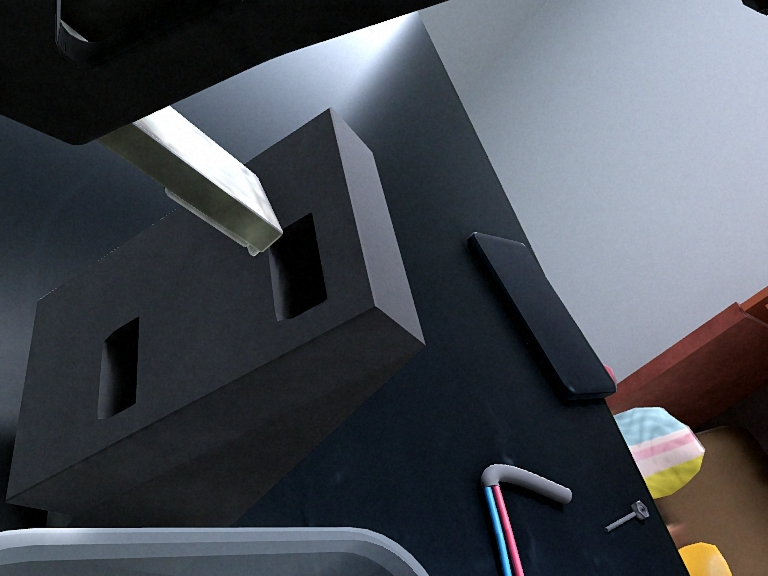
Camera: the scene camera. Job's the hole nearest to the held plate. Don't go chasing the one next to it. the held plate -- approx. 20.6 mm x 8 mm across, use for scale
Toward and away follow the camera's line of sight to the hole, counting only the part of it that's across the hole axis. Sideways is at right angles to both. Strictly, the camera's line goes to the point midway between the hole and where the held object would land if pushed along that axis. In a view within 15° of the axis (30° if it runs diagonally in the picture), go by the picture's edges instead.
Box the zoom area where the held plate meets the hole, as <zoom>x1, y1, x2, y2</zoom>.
<zoom>40, 30, 380, 370</zoom>
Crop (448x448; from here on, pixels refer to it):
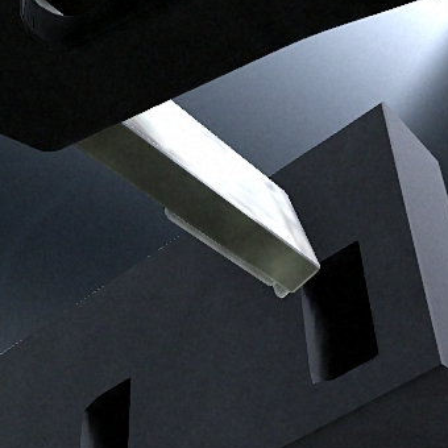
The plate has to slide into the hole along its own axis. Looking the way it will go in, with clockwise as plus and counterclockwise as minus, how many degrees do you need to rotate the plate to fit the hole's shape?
+13°
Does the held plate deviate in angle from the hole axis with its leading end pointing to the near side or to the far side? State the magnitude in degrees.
0°
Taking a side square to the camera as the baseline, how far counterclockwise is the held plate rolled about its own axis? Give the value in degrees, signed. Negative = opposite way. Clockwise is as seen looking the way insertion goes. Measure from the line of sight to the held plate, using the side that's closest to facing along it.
-19
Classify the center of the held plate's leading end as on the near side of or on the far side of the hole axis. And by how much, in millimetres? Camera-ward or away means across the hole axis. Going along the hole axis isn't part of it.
near side, 5.4 mm
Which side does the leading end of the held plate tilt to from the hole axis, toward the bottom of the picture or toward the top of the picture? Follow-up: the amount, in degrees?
up, 1°
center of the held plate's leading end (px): (284,245)
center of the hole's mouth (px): (336,312)
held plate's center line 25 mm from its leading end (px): (154,150)
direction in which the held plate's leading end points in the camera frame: [0.53, 0.41, 0.74]
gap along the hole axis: 20.7 mm
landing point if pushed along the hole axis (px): (365,308)
